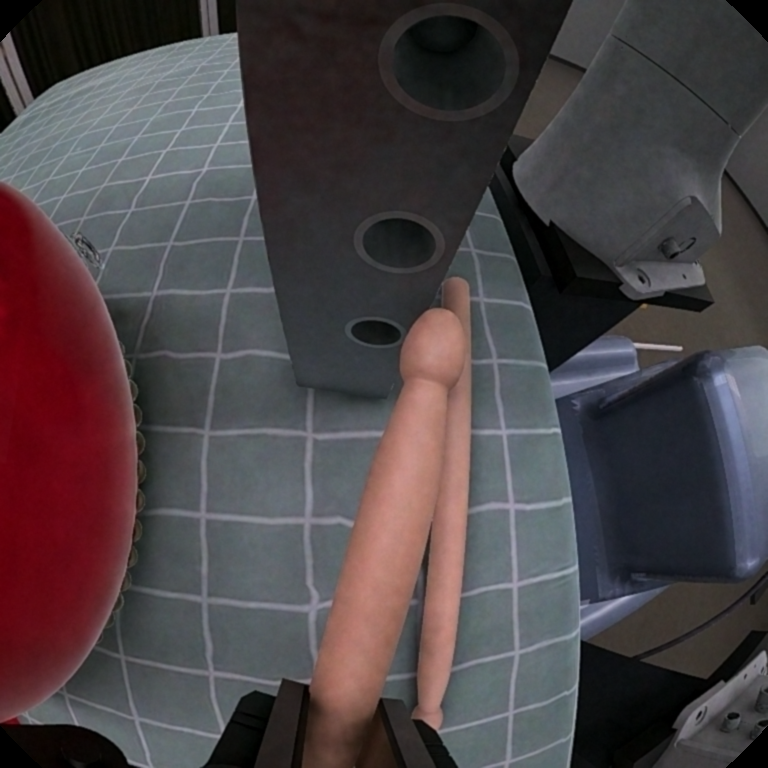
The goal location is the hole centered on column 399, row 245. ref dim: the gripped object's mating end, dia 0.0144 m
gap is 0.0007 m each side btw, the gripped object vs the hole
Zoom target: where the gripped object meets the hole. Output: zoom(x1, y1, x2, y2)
zoom(230, 170, 630, 570)
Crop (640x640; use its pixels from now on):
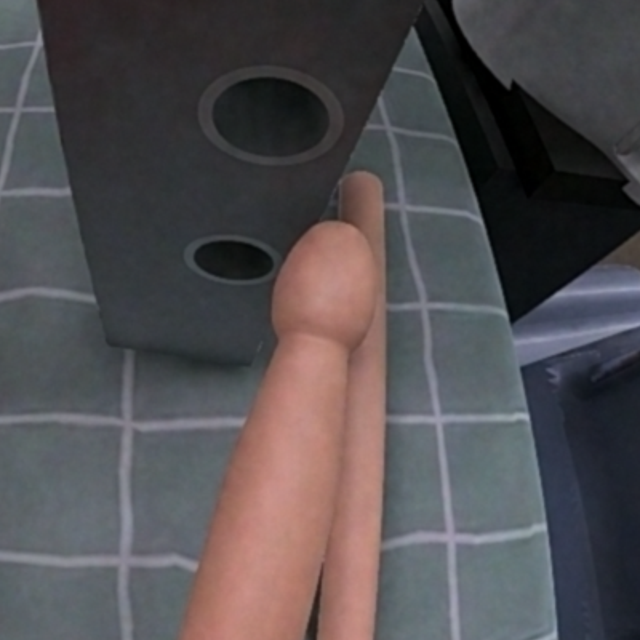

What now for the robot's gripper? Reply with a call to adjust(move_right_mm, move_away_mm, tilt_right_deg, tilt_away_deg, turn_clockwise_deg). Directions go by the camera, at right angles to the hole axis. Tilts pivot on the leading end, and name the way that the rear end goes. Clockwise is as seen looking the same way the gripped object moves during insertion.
adjust(-10.5, -13.6, 9, -4, 0)

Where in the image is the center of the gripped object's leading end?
(340, 228)

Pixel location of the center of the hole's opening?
(270, 120)

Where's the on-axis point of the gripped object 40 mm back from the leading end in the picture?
(275, 505)

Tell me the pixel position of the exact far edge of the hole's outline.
(271, 157)

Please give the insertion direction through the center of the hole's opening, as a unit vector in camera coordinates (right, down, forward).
[0.10, -0.93, 0.36]

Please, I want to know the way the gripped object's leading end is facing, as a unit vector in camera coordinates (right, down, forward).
[0.25, -0.93, 0.28]

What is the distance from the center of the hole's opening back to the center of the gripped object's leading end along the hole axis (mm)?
7.9 mm

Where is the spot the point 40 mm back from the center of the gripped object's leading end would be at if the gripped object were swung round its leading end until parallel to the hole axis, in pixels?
(326, 512)

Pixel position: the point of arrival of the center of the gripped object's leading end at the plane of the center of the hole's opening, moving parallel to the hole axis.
(340, 185)
